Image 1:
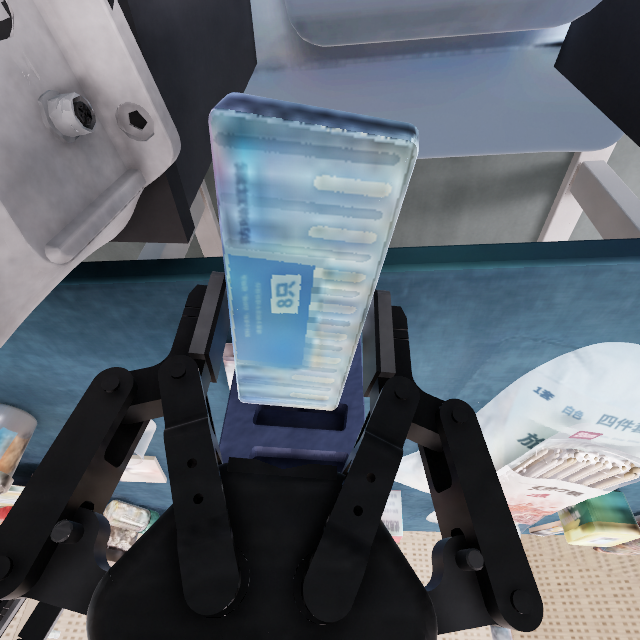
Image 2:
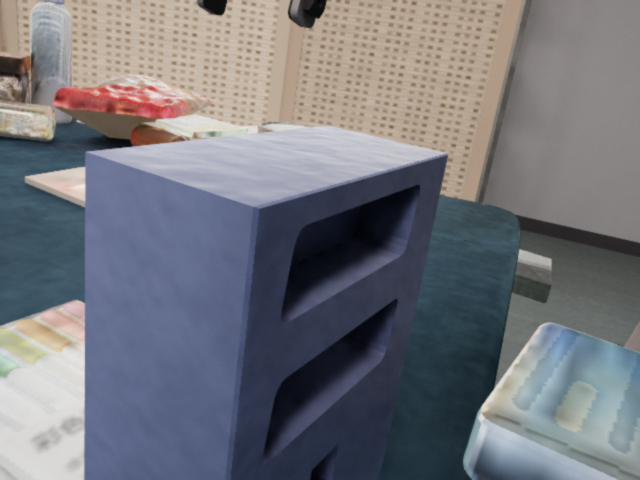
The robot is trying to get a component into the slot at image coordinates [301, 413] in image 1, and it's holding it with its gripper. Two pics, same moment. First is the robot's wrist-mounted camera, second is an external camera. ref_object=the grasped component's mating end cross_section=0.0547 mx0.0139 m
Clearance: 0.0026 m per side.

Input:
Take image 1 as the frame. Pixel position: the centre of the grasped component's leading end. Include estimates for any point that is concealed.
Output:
x=291, y=397

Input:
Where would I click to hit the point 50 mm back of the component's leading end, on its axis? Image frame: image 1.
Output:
x=297, y=342

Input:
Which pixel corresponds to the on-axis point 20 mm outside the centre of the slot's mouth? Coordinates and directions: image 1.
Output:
x=303, y=398

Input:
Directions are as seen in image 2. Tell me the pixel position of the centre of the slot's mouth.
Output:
x=340, y=369

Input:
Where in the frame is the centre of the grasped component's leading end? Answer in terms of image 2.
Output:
x=503, y=384

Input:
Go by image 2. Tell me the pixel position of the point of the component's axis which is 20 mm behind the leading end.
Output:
x=600, y=424

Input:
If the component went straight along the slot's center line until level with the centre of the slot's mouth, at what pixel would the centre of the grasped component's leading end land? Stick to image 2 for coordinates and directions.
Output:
x=361, y=326

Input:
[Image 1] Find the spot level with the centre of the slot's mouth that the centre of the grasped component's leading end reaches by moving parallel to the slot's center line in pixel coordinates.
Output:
x=288, y=425

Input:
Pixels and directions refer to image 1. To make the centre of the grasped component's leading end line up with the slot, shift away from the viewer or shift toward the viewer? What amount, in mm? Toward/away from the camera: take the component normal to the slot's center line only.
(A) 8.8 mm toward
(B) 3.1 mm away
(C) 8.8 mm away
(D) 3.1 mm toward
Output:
C

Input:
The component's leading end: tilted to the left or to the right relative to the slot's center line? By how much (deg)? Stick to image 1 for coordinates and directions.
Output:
Left, 1°

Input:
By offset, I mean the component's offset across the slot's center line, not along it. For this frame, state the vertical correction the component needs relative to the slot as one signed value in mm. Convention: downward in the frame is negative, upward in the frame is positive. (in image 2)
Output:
-11.2 mm

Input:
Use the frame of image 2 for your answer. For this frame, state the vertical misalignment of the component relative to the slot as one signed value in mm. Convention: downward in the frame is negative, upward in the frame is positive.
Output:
+11.2 mm
